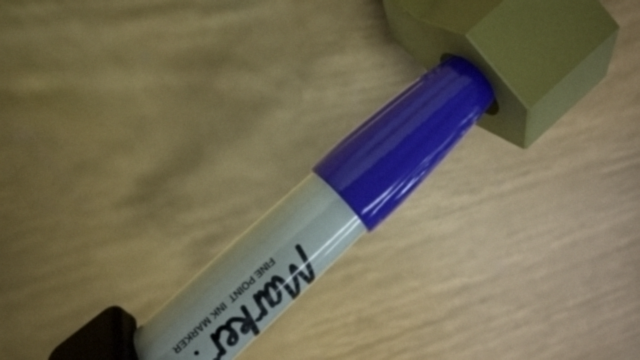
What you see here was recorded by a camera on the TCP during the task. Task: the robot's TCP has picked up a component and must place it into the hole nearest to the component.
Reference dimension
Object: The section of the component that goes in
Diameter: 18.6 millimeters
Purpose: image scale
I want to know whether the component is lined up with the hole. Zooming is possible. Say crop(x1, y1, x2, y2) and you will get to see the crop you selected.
crop(220, 0, 550, 330)
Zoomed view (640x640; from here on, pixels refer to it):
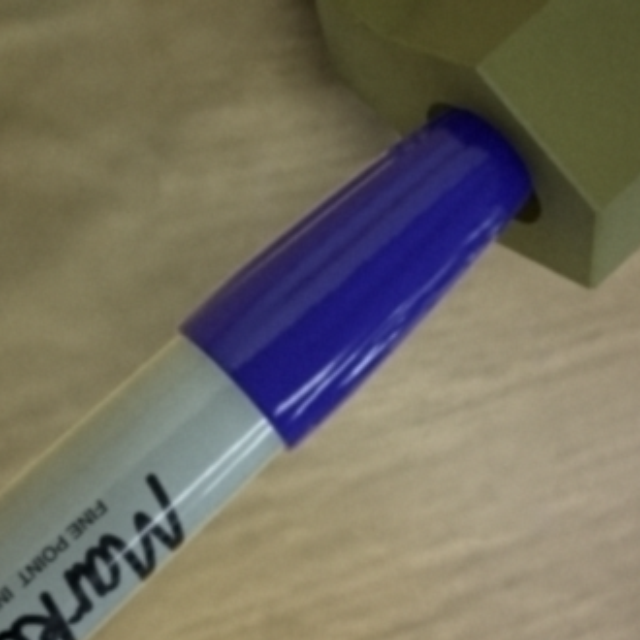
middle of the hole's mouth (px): (482, 163)
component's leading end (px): (488, 153)
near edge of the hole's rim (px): (503, 144)
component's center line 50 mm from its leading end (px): (197, 421)
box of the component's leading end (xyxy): [443, 105, 534, 199]
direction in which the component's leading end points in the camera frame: [0.73, -0.67, 0.10]
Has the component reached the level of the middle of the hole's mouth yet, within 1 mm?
yes
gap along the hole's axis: 0.8 mm
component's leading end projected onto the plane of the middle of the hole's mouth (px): (493, 148)
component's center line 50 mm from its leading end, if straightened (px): (193, 417)
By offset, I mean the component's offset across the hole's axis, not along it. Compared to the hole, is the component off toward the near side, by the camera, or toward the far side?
Toward the near side, 6.7 mm.
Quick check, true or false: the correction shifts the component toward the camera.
False
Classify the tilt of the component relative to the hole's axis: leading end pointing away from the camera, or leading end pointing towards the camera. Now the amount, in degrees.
away, 1 degree
